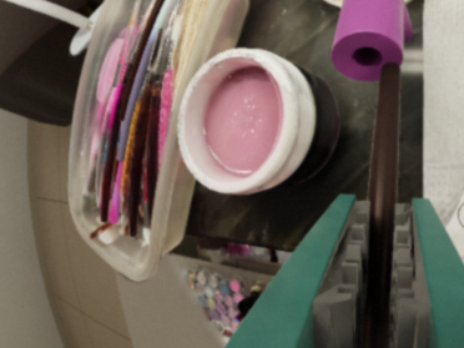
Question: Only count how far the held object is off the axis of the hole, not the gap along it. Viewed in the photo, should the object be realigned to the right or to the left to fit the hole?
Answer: Left
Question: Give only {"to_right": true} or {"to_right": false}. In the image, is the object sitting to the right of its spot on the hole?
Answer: {"to_right": true}
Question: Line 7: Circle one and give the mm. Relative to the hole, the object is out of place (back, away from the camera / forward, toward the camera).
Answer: Back, away from the camera, 2.8 mm
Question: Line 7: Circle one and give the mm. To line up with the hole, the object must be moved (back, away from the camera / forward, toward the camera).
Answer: Forward, toward the camera, 2.8 mm
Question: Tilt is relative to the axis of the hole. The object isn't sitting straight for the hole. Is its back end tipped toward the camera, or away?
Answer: Away
